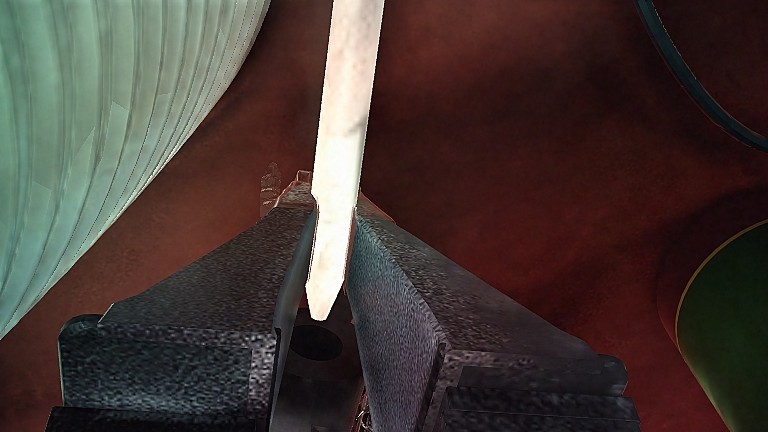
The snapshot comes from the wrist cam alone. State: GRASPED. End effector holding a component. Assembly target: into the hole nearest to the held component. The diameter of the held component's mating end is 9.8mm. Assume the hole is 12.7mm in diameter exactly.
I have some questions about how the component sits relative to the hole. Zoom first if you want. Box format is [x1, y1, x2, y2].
[180, 160, 410, 390]
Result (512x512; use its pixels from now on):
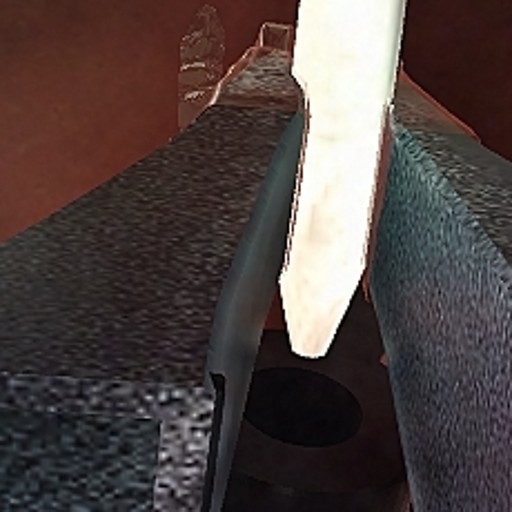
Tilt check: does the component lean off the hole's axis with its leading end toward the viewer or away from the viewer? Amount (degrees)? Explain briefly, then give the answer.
If it were straight, the component would be seen about 56° from end-on
It's seen about 63° from end-on
Its back end leans 63 - 56 = 7° away from the viewer, so its leading end points toward the viewer
Answer: 7° toward
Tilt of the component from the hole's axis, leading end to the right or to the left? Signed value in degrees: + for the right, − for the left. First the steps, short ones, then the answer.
Leading end at (309, 349)
30 mm back along its center line: (344, 67)
If it were straight, that would be at (376, 87)
The difference has a component of 35.9 px to the left
At about 10.66 px/mm, that's 35.9 / 10.66 = 3.4 mm
Its back end leans asin(3.4 / 30) = 7° that way, so its leading end points to the right
Answer: +7
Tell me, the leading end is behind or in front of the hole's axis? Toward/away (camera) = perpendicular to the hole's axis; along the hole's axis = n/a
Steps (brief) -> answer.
Leading end at (309, 349), hole at (300, 405)
Gap along the axis ≈ 3.3 mm
Pushed straight in, it lands at (302, 375)
Its miss has a component of 29.8 px away from the viewer
Scale that way ≈ 5.84 px/mm
Offset = 29.8 / 5.84 = 5.1 mm
Answer: behind
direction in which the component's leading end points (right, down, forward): [-0.14, 0.93, 0.34]
